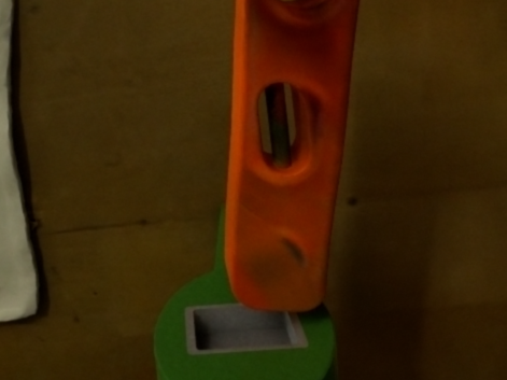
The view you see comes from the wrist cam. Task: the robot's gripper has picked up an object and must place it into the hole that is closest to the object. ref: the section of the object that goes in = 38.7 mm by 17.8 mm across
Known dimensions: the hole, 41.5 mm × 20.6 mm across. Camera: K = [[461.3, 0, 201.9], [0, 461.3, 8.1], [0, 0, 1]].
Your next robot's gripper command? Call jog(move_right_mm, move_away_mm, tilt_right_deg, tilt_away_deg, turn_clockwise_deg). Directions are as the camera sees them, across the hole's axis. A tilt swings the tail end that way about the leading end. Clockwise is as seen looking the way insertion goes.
jog(-12.7, -2.0, -8, 2, 1)
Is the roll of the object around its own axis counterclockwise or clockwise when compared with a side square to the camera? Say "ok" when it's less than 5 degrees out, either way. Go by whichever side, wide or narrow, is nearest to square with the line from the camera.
Counterclockwise
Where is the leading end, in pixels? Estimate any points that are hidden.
[271, 296]
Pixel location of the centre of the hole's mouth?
[242, 325]
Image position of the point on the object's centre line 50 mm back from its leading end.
[280, 182]
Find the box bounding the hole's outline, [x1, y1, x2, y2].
[193, 304, 297, 349]
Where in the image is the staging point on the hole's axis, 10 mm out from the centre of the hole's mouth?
[240, 303]
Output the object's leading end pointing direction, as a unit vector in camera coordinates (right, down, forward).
[-0.05, 0.99, 0.17]
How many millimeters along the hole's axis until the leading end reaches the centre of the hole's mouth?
11 mm
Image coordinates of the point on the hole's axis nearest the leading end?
[240, 301]
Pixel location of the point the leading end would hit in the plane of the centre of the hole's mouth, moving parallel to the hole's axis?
[273, 320]
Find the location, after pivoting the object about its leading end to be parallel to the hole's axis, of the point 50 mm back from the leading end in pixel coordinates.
[261, 180]
